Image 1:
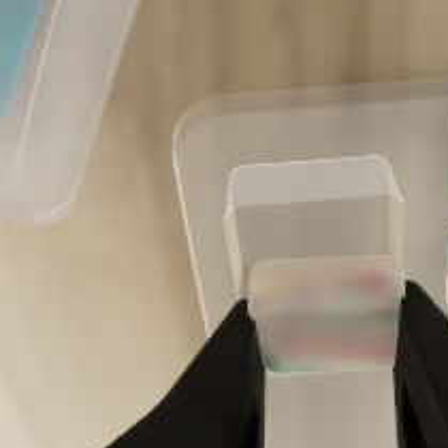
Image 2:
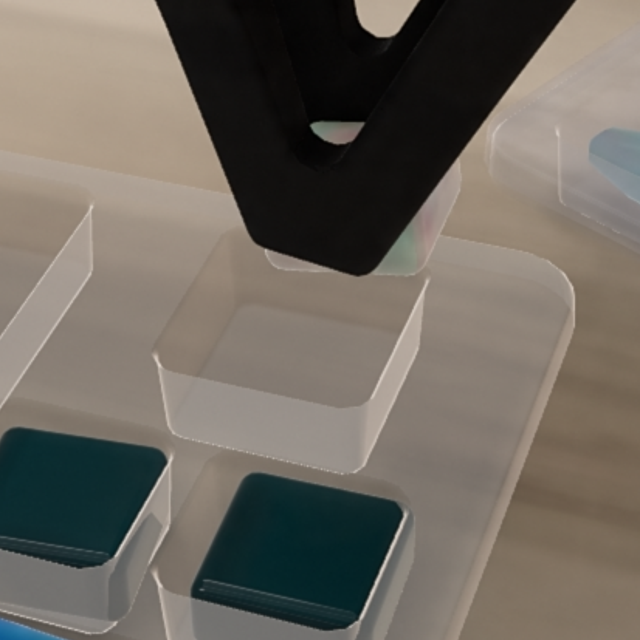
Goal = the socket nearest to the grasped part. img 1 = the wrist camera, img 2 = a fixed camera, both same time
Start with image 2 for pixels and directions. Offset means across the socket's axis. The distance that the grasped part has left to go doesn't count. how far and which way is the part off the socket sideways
8.8 mm right
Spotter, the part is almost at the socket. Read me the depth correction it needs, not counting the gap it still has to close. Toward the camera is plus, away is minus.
-3.8 mm
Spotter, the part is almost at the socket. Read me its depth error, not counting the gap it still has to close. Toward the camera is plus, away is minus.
+3.8 mm
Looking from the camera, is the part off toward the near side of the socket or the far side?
Near side
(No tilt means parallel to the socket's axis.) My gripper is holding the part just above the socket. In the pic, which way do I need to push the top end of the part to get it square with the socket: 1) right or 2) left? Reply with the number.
1
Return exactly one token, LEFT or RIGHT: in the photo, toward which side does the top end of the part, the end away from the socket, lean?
LEFT
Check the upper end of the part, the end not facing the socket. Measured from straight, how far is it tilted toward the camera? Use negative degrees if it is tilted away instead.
-7°
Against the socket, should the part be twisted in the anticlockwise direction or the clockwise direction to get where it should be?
clockwise
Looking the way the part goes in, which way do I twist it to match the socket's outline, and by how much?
Clockwise, 3°
